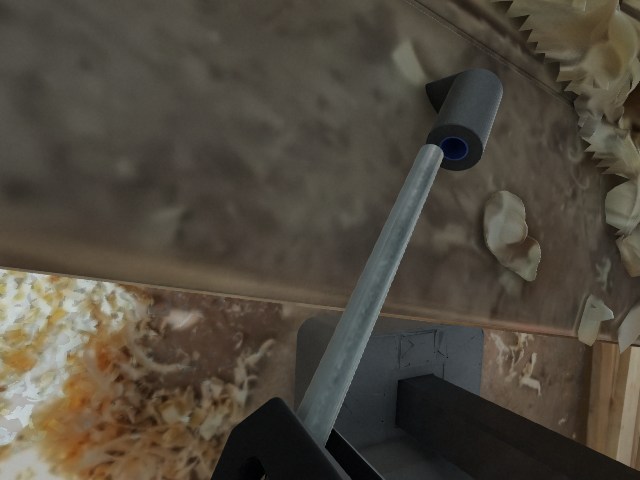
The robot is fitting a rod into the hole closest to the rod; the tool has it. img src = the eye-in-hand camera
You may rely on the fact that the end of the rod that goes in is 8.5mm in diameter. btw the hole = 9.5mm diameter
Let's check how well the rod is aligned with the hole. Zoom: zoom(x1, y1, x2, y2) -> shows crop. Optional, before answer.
zoom(360, 80, 510, 230)
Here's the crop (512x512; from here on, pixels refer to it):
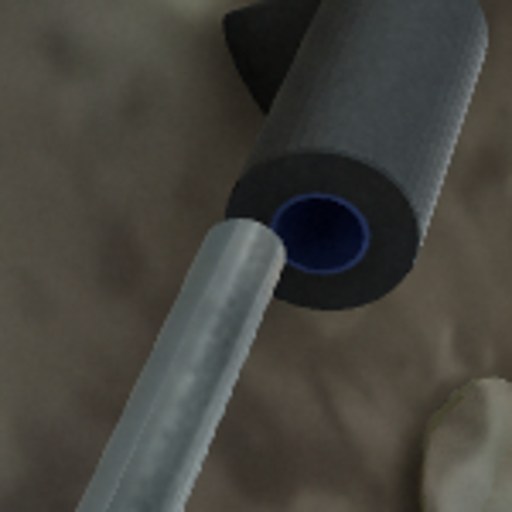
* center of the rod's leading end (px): x=245, y=247
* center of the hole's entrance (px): x=318, y=234
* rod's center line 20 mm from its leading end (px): x=189, y=374
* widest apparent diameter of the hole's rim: 89 px
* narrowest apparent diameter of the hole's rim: 71 px
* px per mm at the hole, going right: 9.3
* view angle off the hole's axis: 37 degrees
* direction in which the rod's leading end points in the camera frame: [0.41, -0.72, 0.56]
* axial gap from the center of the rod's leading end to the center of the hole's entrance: 12.5 mm
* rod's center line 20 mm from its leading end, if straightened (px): x=189, y=373
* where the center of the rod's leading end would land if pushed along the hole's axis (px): x=276, y=178
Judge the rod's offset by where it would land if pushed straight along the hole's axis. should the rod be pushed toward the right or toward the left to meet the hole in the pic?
toward the right
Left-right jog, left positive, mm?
-6.5 mm
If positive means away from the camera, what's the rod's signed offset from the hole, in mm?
-5.1 mm
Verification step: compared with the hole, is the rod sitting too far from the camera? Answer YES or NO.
NO
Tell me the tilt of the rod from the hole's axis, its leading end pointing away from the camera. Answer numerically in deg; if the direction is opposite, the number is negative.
-1
